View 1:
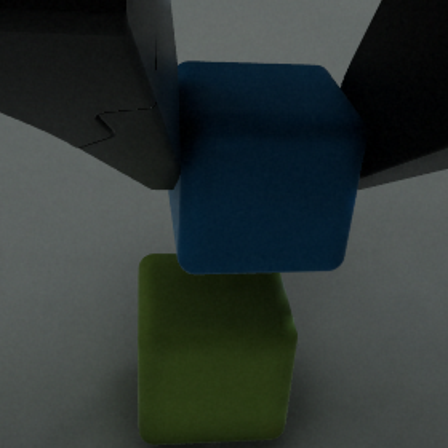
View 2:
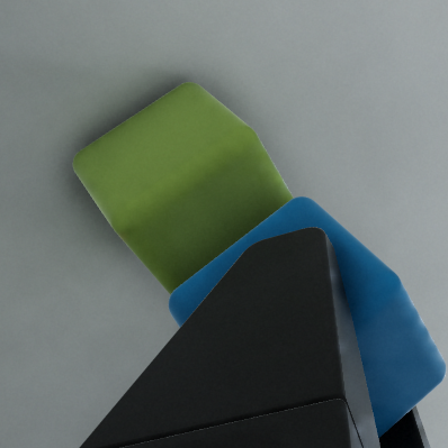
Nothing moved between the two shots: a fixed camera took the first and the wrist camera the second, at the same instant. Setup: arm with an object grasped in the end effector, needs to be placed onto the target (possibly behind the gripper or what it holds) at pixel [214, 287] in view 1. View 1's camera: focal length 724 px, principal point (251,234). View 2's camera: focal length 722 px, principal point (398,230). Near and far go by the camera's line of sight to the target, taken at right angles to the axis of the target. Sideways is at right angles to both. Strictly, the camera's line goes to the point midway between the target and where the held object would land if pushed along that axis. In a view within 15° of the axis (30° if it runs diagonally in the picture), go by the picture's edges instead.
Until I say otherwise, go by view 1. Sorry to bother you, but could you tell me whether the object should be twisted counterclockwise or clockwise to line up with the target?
Clockwise
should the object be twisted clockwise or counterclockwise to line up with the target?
clockwise
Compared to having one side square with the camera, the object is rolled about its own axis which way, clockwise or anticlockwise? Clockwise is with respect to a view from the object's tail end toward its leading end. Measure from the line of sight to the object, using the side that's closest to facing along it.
Anticlockwise
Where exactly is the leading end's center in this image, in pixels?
(250,235)
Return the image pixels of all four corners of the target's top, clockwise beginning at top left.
(141,249), (274,248), (298,331), (141,335)
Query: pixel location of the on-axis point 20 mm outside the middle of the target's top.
(220,188)
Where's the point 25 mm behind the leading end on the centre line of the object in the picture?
(264,95)
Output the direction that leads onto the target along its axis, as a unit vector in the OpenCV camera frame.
[-0.08, 0.85, 0.53]
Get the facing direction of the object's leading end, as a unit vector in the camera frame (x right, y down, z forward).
[-0.09, 0.84, 0.53]
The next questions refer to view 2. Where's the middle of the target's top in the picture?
(225,232)
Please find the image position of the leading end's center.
(269,289)
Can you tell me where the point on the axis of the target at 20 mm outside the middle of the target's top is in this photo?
(283,296)
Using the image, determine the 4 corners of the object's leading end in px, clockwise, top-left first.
(157,294), (298,185), (360,285), (243,381)
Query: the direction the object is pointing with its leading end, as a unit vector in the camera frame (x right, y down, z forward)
[-0.57, -0.47, 0.67]
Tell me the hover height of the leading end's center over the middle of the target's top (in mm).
11 mm
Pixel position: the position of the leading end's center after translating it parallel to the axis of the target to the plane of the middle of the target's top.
(239,255)
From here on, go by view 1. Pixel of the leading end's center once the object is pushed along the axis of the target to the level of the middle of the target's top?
(245,288)
